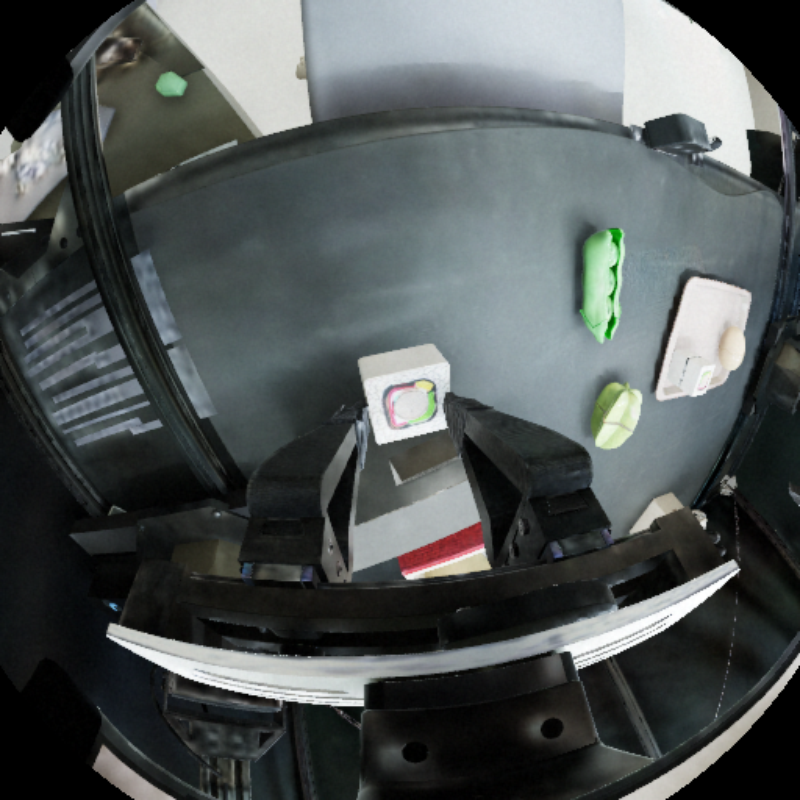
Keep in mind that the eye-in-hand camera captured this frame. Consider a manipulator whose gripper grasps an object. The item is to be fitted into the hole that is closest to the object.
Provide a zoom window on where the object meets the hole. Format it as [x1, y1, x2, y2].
[320, 320, 540, 540]
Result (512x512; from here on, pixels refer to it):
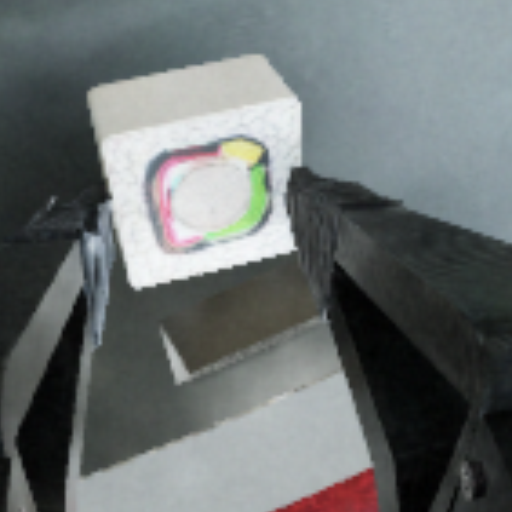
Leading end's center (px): [206, 240]
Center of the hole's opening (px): [242, 318]
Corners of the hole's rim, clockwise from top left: [157, 320], [300, 256], [334, 315], [177, 385]
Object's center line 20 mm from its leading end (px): [198, 163]
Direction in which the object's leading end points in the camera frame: [0.10, 0.81, 0.57]
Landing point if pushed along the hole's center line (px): [243, 318]
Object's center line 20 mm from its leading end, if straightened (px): [173, 168]
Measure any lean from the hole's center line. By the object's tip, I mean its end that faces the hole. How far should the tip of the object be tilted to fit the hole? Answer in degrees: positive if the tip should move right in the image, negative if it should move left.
+14.3°
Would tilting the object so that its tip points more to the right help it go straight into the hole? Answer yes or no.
yes
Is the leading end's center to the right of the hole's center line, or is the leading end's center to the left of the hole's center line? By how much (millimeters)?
0 mm
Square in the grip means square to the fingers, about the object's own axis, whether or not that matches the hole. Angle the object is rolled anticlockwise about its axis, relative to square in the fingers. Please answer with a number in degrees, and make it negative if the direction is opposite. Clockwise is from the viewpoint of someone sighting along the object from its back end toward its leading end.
9.8
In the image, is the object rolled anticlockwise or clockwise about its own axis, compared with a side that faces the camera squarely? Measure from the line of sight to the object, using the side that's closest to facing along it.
Anticlockwise
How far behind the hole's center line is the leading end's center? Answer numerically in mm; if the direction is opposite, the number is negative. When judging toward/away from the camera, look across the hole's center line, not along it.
0
